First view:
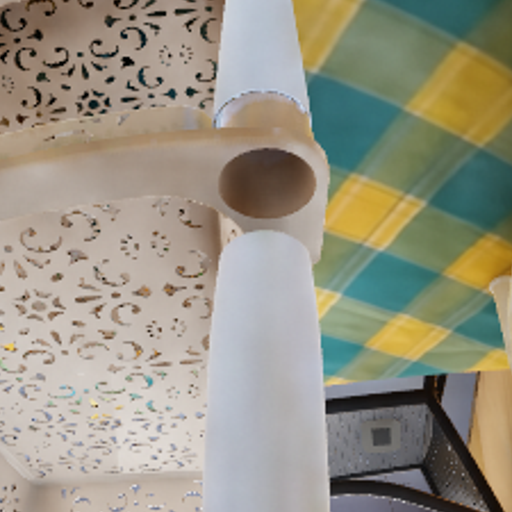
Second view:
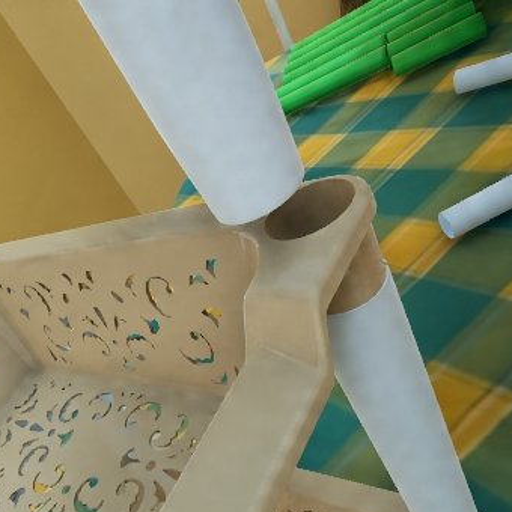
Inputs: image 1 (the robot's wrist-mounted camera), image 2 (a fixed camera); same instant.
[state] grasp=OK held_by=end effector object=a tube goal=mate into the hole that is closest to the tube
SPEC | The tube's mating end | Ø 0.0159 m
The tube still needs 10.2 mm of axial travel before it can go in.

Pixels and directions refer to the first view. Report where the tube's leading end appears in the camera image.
(265, 260)
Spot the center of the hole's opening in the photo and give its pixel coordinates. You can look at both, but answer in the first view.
(266, 185)
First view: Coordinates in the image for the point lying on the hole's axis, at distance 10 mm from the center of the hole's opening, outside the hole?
(267, 222)
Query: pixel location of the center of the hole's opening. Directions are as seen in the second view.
(307, 209)
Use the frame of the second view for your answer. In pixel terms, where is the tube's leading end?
(259, 194)
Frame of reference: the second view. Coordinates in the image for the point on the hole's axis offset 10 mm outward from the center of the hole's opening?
(284, 161)
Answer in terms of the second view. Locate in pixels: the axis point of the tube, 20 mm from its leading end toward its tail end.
(197, 76)
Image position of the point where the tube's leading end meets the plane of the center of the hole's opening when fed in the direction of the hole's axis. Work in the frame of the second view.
(285, 243)
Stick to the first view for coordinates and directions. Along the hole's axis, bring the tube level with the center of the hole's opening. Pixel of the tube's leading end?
(264, 221)
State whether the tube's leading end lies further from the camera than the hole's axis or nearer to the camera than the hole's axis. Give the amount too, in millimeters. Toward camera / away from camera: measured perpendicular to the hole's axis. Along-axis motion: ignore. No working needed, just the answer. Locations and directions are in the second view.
Nearer, 6.7 mm
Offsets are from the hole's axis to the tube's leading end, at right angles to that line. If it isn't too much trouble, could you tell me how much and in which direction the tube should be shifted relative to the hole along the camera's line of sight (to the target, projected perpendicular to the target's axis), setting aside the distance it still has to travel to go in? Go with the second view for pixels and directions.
6.7 mm away from the camera
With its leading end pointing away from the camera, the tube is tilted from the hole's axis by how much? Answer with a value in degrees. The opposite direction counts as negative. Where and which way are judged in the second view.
-1
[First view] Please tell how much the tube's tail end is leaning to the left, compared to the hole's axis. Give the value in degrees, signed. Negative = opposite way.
0
